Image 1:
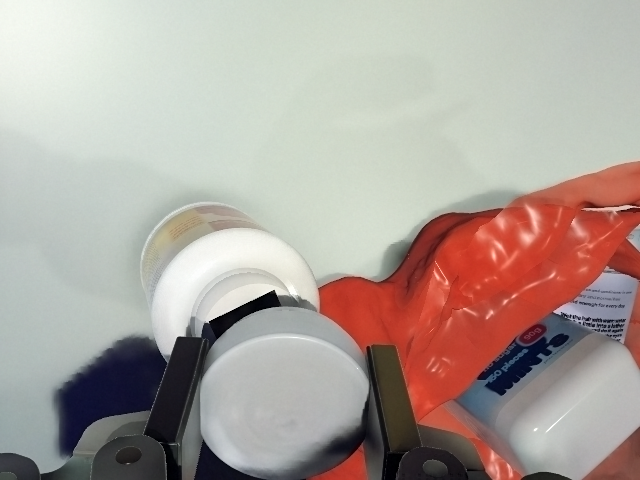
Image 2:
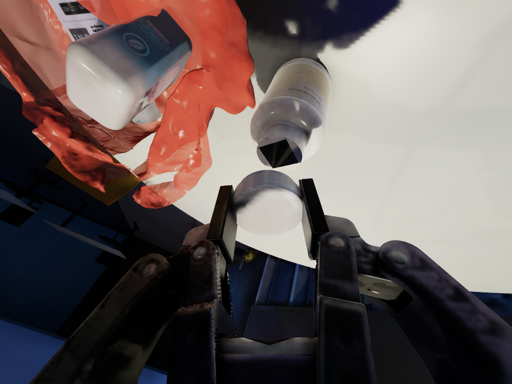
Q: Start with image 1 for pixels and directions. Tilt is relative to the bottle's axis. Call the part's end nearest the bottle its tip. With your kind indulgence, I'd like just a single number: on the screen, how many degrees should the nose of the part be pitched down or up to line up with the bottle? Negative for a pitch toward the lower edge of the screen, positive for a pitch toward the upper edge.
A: -10°
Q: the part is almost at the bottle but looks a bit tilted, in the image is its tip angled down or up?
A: its tip is angled up.
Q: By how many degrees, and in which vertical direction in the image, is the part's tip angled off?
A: 10° up
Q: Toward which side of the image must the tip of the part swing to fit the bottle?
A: Left
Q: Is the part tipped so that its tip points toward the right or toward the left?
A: Its tip points toward the right.
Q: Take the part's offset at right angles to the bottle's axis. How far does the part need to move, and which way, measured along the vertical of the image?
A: 2.4 mm toward the bottom
